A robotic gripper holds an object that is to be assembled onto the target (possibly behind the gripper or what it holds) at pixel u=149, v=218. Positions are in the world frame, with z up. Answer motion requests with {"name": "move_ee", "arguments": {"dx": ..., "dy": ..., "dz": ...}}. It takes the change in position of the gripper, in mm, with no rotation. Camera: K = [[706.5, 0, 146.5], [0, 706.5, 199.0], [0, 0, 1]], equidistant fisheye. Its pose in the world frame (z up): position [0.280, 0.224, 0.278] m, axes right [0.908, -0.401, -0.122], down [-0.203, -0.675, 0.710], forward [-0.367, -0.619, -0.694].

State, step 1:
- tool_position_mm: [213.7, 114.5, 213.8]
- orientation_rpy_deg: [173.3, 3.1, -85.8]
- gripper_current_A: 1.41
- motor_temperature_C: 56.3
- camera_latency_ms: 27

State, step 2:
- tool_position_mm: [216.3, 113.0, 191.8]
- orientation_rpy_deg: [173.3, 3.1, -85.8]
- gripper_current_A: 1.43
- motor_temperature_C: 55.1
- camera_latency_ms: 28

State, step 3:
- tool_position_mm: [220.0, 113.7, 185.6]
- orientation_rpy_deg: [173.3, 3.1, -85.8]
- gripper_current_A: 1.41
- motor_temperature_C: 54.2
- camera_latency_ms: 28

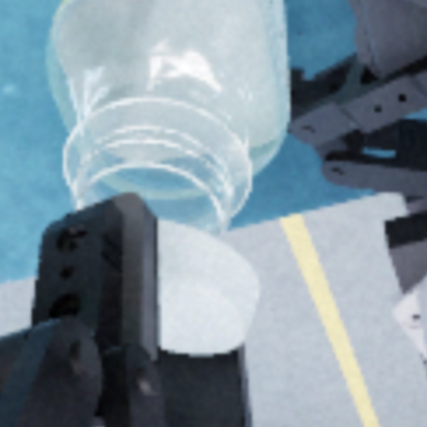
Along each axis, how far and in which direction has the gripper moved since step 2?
[3.7, 0.7, -6.2]
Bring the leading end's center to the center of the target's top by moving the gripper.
{"name": "move_ee", "arguments": {"dx": -1.8, "dy": 11.8, "dz": -5.7}}
